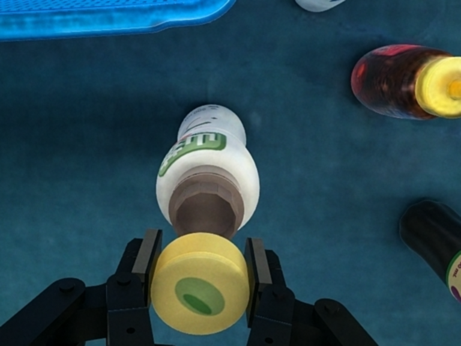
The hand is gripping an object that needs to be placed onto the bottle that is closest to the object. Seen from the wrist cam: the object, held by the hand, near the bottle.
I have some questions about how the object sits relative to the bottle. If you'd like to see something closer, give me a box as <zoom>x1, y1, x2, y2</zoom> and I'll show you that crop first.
<zoom>80, 120, 290, 330</zoom>
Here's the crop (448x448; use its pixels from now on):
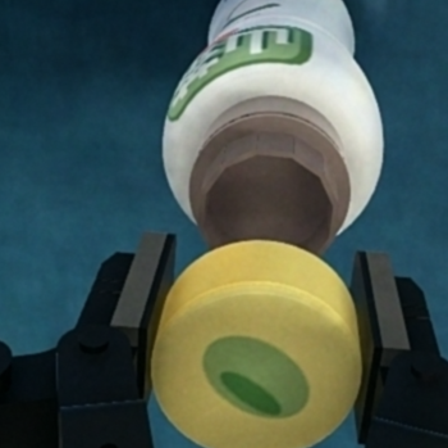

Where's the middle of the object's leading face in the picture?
[259, 323]

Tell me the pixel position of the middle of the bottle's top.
[267, 216]

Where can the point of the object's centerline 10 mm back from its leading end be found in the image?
[258, 352]

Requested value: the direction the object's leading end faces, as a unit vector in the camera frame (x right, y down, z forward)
[-0.03, -0.36, 0.93]

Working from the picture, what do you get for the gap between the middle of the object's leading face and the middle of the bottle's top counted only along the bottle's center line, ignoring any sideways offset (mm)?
34

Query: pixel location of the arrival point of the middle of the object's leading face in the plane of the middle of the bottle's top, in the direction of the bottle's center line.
[265, 251]

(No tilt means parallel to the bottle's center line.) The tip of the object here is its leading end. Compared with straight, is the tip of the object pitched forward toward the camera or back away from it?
The tip is pitched forward toward the camera.

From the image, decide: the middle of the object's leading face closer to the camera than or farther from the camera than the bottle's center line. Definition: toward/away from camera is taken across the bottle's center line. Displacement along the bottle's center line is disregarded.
farther

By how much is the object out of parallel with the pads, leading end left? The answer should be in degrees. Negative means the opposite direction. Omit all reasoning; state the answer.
0
